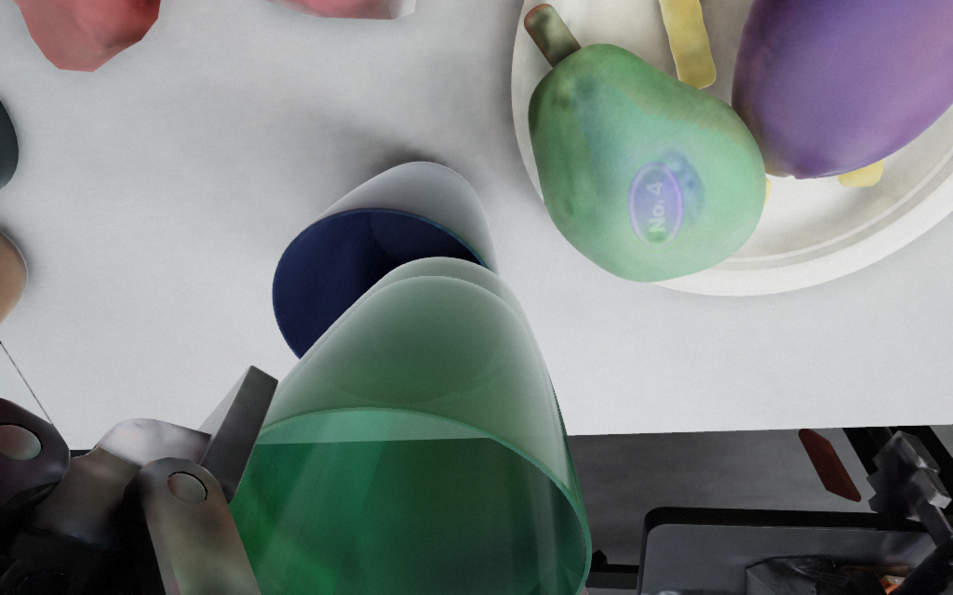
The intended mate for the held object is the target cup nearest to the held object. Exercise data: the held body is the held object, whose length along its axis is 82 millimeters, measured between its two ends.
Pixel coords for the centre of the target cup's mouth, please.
(387, 314)

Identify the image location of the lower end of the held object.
(445, 327)

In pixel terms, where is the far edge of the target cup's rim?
(364, 395)

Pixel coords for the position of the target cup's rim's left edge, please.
(277, 280)

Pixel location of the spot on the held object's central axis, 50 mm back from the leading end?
(422, 443)

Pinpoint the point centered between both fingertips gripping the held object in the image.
(400, 486)

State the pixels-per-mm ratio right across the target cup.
3.0

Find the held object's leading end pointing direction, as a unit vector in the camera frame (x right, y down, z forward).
[0.07, -0.53, 0.85]

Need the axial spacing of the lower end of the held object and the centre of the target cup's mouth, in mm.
14.1 mm

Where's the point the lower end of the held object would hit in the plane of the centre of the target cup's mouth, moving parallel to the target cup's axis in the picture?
(450, 303)

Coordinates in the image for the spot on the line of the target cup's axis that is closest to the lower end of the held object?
(378, 338)

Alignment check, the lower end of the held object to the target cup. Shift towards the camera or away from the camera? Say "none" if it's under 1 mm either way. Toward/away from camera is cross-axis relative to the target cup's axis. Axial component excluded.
Away

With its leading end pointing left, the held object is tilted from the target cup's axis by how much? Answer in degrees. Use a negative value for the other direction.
+1

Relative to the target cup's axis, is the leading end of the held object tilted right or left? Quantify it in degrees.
Left, 1°

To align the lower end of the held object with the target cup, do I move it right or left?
Left

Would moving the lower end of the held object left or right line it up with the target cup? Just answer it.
Left
